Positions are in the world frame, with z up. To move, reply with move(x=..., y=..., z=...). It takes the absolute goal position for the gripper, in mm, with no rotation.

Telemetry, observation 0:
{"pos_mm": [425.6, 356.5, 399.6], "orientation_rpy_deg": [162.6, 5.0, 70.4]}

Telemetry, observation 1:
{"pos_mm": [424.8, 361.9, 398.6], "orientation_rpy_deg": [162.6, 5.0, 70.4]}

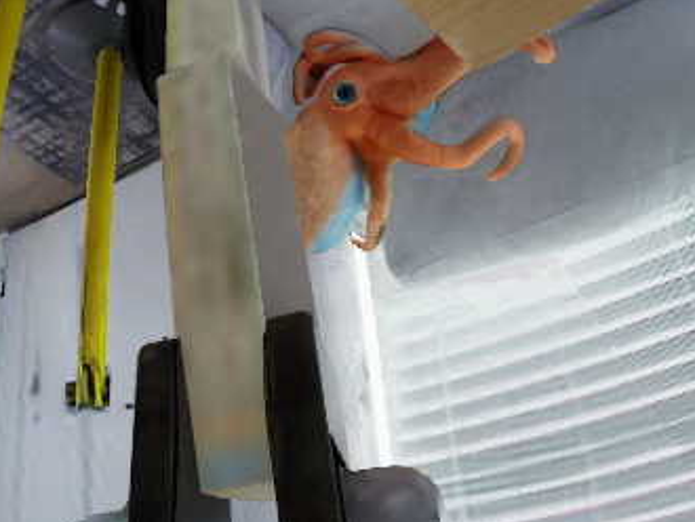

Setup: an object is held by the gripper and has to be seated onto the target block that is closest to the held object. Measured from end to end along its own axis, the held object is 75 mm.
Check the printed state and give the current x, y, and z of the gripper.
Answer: [424.8, 361.9, 398.6]
